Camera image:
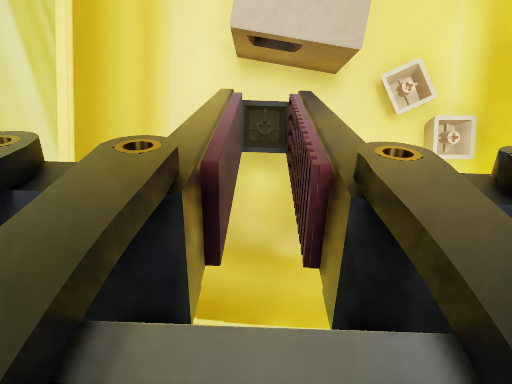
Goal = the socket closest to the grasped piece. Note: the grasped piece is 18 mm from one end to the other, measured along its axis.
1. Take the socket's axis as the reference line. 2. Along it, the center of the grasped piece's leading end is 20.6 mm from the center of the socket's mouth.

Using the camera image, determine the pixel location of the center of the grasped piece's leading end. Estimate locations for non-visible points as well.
[265, 102]

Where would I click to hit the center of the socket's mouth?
[274, 44]

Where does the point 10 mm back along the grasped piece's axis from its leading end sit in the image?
[264, 130]

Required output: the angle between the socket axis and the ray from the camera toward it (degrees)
74

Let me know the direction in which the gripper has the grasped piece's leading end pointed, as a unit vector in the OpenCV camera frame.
[0.03, -1.00, -0.03]

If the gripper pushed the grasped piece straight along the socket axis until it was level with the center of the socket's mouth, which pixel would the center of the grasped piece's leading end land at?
[275, 44]

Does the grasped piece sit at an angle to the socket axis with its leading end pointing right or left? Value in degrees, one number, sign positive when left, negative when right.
8

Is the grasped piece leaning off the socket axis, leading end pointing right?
No

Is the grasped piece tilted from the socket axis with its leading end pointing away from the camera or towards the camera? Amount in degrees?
5° away

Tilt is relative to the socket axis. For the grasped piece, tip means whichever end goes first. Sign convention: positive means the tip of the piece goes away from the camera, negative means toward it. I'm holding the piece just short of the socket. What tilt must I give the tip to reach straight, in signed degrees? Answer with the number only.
-5

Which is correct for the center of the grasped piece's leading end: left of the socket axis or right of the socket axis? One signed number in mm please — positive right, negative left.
0
